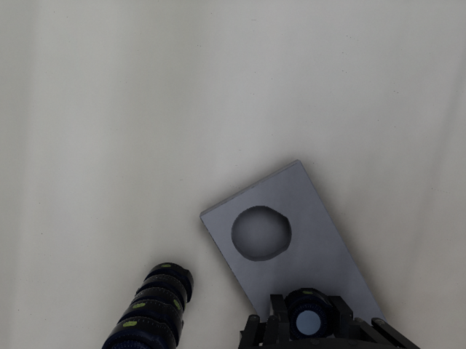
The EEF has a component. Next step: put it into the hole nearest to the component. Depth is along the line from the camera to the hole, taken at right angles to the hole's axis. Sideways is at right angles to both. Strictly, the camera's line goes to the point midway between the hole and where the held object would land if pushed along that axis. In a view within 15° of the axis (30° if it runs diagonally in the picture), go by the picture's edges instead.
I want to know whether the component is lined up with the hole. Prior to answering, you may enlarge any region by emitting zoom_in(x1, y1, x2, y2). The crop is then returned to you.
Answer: zoom_in(250, 229, 370, 349)
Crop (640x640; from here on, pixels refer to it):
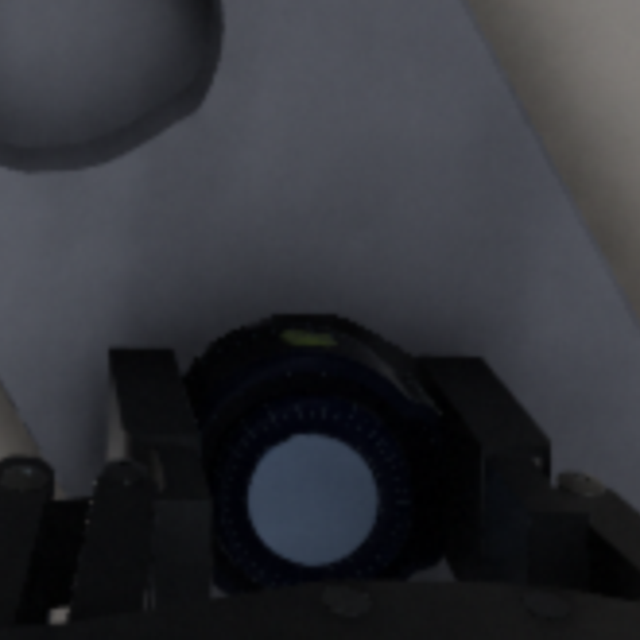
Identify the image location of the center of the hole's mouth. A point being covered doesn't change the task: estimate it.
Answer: (307, 453)
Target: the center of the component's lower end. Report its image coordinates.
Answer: (296, 448)
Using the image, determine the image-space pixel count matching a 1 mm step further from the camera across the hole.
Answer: 8.0
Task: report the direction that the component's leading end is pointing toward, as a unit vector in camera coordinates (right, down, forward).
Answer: [0.02, 0.00, 1.00]
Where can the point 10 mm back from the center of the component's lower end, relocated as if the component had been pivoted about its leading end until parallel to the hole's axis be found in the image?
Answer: (317, 502)
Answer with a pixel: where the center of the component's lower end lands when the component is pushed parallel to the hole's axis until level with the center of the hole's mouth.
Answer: (290, 431)
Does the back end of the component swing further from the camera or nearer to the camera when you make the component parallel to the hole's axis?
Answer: Further
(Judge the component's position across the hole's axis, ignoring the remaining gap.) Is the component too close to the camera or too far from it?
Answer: Too close
